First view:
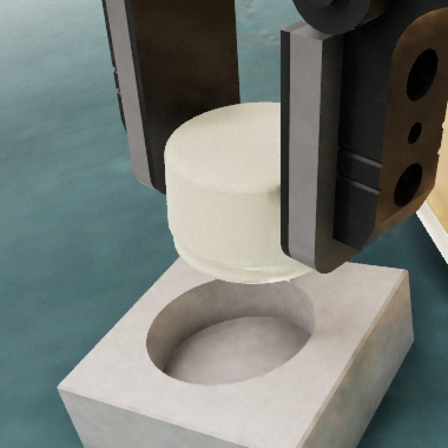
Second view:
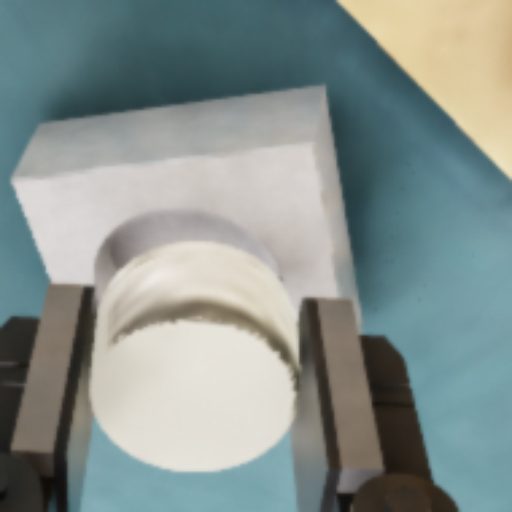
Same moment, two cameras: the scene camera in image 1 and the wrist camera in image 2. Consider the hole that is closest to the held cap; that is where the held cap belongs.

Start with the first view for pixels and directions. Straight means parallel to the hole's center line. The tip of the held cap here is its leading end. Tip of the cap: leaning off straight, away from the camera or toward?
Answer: Away

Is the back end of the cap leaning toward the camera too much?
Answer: Yes

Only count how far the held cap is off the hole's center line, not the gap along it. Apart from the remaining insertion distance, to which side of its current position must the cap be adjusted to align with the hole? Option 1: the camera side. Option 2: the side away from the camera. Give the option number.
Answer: 1

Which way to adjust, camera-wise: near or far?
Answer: Near.

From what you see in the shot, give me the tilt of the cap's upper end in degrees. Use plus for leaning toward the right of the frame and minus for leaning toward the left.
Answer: 9°
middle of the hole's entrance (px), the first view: (228, 325)
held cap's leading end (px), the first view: (256, 233)
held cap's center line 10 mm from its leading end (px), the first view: (254, 185)
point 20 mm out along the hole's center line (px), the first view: (206, 239)
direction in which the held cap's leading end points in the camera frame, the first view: [0.12, 0.77, 0.63]
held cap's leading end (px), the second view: (195, 321)
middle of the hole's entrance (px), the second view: (187, 288)
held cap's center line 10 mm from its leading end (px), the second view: (195, 362)
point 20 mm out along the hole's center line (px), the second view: (166, 366)
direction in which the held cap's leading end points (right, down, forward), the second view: [0.02, -0.65, 0.76]
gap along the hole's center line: 17.5 mm
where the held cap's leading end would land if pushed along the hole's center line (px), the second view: (213, 254)
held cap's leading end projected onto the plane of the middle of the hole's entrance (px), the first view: (272, 309)

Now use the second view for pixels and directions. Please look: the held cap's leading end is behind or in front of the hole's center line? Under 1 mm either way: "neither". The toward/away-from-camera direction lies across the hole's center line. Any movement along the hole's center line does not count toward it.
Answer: in front

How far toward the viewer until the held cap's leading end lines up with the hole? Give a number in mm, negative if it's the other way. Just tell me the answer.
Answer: -8.7
